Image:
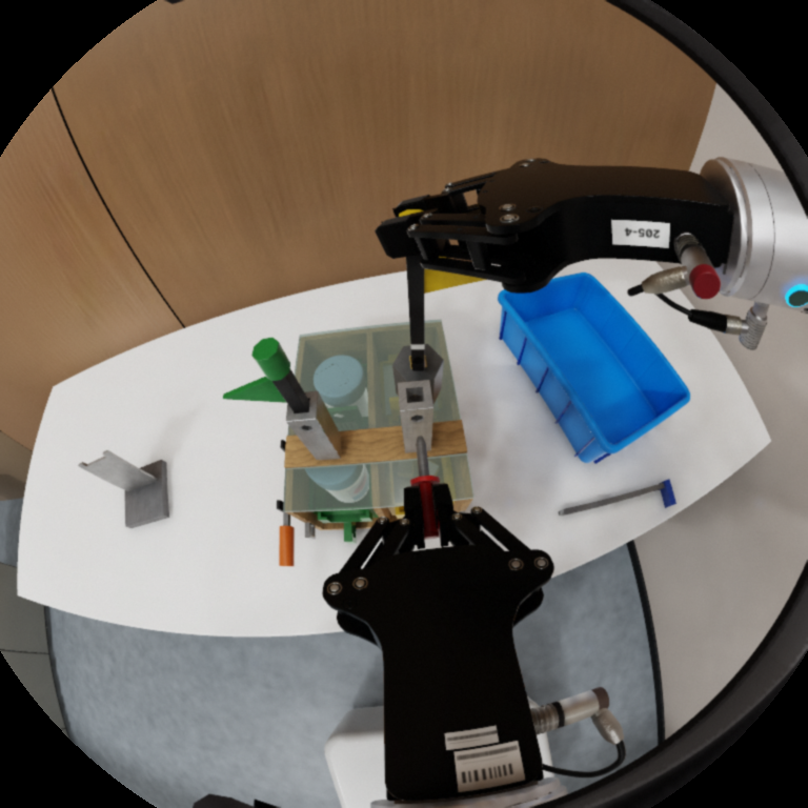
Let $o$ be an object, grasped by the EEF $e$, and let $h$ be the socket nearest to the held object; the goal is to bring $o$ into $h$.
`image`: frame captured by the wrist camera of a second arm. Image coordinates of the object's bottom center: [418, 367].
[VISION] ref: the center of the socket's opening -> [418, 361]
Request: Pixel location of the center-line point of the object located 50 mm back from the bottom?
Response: [417, 319]

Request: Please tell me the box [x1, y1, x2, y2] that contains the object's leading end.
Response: [412, 363, 423, 371]

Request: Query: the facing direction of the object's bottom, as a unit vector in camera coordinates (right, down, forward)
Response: [0.05, 0.50, 0.86]

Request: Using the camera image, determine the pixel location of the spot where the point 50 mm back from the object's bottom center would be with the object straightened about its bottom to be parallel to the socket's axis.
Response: [417, 319]

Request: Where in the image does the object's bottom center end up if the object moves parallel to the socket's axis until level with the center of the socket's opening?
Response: [418, 368]

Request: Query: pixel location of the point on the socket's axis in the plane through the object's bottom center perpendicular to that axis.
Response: [418, 361]

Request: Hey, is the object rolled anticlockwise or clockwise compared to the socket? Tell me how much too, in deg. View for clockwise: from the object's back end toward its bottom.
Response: Clockwise, 6°

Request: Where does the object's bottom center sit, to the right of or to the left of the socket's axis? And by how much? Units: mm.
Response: 0.0 mm

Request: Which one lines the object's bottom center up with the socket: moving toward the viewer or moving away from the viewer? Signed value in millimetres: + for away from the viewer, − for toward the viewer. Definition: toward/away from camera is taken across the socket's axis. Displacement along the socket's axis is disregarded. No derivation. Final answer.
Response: 5.9

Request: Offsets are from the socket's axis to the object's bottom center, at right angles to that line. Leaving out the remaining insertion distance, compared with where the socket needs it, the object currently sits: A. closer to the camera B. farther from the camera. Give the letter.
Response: A

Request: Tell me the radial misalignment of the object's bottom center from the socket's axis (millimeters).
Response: 5.9 mm
